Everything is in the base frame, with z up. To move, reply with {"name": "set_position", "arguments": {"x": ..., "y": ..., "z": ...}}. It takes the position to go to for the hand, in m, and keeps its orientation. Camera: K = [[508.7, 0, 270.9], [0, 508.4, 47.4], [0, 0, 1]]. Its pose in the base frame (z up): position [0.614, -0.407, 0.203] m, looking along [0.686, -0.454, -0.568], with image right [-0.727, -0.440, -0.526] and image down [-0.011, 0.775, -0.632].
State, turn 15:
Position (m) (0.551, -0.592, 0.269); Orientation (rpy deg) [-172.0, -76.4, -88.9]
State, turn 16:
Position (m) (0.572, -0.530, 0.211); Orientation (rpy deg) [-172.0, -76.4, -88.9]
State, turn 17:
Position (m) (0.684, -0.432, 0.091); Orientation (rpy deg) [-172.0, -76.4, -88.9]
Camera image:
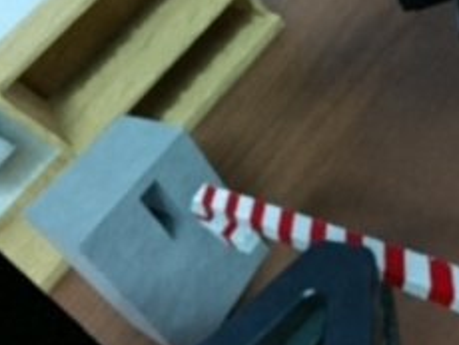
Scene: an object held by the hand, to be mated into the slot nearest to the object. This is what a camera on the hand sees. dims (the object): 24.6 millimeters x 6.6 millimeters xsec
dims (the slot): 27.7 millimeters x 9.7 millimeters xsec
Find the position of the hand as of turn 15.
(0.551, -0.592, 0.269)
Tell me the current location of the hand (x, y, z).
(0.684, -0.432, 0.091)
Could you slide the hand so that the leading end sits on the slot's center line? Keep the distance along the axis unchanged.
{"name": "set_position", "arguments": {"x": 0.684, "y": -0.429, "z": 0.078}}
